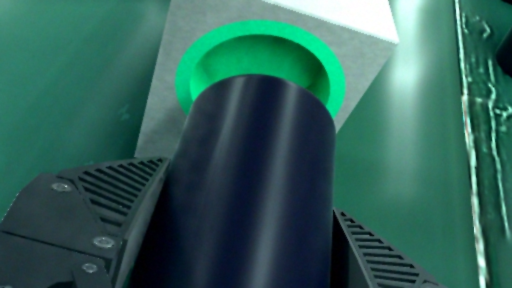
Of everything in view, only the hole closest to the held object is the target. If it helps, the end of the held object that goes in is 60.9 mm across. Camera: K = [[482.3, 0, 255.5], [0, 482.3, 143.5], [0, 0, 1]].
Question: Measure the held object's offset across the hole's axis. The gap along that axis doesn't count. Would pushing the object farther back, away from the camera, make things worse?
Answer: No

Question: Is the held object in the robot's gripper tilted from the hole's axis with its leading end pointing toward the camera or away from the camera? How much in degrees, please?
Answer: 2° away

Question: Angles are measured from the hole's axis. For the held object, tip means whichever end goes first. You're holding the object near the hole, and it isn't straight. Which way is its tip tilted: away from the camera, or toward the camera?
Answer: away

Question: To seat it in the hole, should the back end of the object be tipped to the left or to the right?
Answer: right
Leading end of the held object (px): [261, 132]
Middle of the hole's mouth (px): [259, 92]
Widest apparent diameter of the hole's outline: 140 px
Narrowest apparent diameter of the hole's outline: 105 px
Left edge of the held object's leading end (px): [188, 123]
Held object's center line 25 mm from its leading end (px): [252, 178]
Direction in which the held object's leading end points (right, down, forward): [0.15, -0.71, 0.69]

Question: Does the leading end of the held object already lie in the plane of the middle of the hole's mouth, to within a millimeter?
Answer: No
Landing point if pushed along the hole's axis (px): [263, 85]
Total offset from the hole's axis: 4.8 mm
